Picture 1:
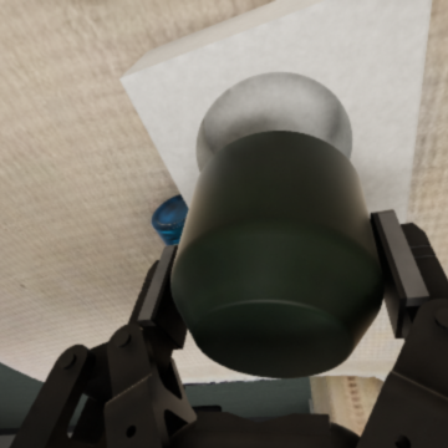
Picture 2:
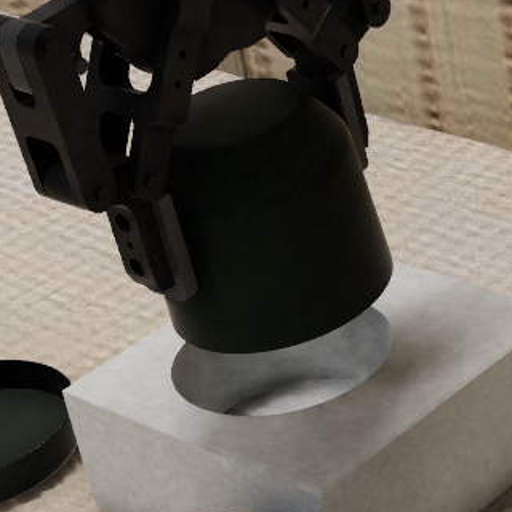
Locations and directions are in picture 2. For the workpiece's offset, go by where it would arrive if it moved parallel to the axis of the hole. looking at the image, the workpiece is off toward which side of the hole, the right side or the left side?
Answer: the right side
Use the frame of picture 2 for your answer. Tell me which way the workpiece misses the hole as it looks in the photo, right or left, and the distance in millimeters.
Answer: Right, 4.7 millimeters
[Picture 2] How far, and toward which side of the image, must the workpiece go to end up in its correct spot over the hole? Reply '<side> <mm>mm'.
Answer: left 4.7mm
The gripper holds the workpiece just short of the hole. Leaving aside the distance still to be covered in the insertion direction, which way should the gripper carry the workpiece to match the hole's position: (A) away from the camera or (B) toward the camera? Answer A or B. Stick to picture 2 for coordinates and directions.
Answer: A
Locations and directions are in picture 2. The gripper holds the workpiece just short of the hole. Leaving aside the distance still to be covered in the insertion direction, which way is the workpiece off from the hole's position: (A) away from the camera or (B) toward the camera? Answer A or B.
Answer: B
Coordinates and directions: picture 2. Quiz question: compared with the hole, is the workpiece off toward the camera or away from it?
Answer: Toward it
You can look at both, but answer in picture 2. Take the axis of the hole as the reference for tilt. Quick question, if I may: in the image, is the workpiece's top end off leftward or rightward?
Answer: It is off 4° leftward.
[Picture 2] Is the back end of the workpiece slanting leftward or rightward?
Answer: It slants leftward.
